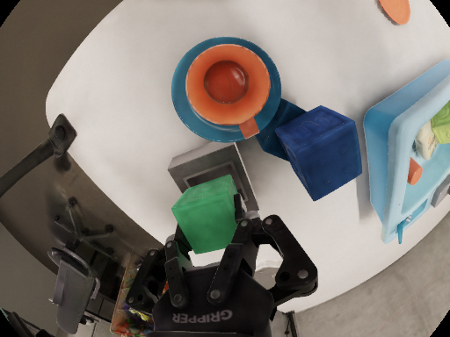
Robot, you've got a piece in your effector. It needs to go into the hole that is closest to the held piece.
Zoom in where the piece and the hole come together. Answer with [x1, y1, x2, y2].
[170, 140, 300, 270]
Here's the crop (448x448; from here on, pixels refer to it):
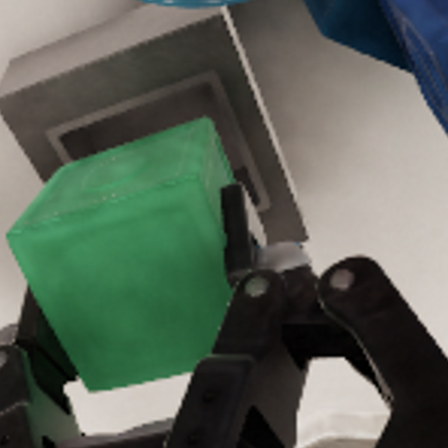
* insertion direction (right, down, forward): [-0.04, -0.50, 0.86]
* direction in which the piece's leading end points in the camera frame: [0.09, -0.22, 0.97]
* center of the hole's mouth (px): (163, 171)

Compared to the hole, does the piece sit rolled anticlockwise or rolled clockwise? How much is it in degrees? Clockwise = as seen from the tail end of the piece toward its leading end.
0°
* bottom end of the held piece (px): (162, 214)

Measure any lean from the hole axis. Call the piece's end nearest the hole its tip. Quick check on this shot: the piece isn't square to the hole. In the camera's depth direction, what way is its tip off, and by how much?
Away from the camera, 17°
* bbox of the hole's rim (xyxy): [56, 80, 262, 247]
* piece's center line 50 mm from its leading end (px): (136, 291)
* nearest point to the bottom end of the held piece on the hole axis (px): (163, 212)
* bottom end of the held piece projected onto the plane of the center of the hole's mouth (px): (162, 174)
